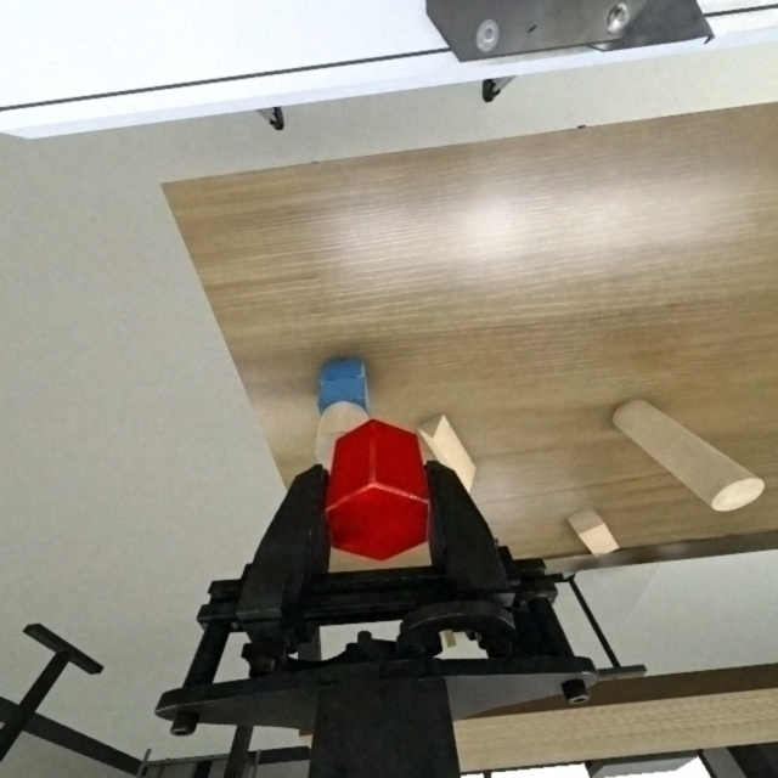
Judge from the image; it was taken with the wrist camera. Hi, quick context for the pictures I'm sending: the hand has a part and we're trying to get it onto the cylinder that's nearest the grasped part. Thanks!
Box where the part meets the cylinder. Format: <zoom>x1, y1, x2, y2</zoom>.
<zoom>280, 370, 540, 630</zoom>
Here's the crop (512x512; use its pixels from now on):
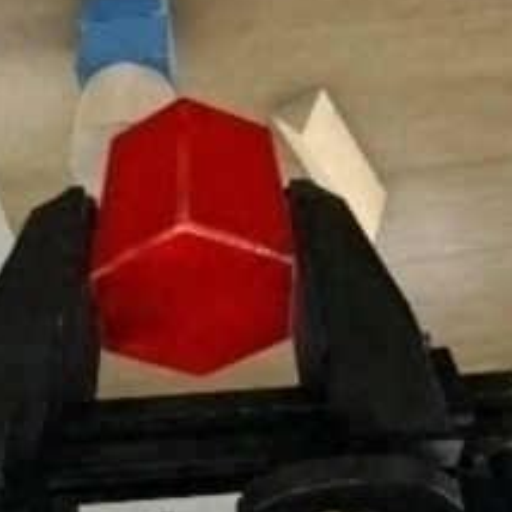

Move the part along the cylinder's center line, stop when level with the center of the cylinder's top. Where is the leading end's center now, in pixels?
(192, 131)

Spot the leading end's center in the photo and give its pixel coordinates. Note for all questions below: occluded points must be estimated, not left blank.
(193, 167)

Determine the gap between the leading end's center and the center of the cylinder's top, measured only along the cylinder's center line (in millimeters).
13.8 mm

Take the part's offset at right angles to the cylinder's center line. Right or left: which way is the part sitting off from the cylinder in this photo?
right

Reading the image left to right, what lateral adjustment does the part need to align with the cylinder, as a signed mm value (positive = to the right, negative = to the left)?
-18.3 mm

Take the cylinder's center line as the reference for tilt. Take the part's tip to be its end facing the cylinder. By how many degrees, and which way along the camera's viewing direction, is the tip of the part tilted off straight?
2° away from the camera

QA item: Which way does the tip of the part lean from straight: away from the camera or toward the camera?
The tip leans 2° away from the camera.

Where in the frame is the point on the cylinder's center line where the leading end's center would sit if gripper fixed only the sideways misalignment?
(116, 202)

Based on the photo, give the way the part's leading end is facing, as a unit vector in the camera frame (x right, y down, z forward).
[-0.04, -0.46, 0.89]

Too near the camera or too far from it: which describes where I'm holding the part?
Too near the camera.

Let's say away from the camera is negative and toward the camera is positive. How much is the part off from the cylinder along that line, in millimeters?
+12.5 mm

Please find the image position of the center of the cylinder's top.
(121, 164)

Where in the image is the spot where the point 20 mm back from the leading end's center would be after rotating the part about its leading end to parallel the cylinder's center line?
(194, 231)

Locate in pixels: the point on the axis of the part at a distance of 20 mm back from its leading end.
(193, 228)

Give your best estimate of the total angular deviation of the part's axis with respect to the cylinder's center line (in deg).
3 deg
